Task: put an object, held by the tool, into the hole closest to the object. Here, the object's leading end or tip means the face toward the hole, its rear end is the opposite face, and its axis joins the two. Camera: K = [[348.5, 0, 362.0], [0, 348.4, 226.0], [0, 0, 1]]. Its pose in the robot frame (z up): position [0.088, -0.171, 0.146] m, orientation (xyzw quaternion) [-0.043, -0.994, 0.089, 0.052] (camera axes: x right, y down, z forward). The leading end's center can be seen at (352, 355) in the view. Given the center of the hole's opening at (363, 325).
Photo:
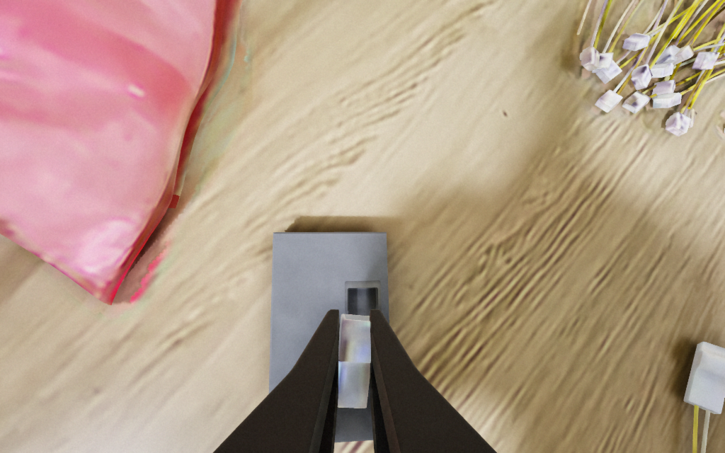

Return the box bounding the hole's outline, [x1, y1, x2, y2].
[347, 287, 379, 365]

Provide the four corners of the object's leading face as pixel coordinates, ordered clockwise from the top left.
(341, 313), (372, 316), (363, 397), (331, 396)

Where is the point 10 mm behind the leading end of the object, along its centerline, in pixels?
(355, 368)

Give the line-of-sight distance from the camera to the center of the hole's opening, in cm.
13.3 cm

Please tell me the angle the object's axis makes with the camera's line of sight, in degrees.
21

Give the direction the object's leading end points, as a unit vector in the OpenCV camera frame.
[-0.13, 0.01, 0.99]

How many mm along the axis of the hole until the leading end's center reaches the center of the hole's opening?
Unclear from nearly end-on: about 13 to 27 mm. A look from the side would settle it.

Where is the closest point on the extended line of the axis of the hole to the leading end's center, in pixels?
(368, 330)

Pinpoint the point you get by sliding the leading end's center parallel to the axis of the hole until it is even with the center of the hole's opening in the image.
(349, 347)

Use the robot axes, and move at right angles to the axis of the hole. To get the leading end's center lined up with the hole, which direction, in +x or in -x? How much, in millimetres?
6 mm -x

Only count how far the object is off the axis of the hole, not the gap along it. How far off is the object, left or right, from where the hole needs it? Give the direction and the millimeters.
5 mm left

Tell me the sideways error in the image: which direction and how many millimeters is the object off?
Left, 5 mm

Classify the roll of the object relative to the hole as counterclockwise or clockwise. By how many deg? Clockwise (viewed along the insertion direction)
6° clockwise

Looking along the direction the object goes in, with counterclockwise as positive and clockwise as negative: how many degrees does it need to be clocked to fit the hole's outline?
6°

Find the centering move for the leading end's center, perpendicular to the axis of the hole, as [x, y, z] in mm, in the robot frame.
[-5.9, -7.2, 0.0]

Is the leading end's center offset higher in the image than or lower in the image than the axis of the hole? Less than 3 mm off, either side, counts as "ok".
lower

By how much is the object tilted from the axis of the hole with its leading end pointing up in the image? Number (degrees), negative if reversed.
+10

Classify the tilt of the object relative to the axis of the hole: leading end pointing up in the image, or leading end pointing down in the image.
up

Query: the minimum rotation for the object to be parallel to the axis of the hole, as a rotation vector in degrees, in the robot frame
[10, 1, 0]

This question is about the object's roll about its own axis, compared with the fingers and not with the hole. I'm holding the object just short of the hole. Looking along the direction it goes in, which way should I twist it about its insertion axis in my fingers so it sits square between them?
Counterclockwise

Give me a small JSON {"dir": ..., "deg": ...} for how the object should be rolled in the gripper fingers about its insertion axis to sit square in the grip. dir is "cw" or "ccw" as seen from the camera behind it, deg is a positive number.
{"dir": "ccw", "deg": 6}
